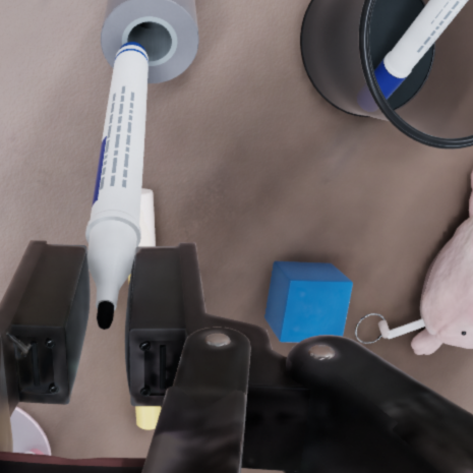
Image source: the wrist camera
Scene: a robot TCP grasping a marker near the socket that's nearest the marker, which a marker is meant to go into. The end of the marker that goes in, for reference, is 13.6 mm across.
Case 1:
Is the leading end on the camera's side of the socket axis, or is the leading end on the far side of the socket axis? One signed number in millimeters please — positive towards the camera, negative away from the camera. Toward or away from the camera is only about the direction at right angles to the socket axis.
-6

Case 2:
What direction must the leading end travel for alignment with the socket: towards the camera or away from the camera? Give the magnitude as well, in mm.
6 mm towards

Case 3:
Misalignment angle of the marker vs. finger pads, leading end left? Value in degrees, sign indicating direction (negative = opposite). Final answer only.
-1

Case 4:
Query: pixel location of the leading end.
x=132, y=53

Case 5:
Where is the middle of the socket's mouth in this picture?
x=149, y=41

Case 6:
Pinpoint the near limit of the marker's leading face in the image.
x=133, y=41

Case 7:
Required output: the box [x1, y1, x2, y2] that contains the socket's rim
[127, 21, 171, 61]

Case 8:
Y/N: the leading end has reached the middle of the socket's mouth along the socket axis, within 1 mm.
Yes

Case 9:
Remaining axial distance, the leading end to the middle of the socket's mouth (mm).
0 mm

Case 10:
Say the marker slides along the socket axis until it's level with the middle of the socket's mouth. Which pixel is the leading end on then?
x=132, y=53
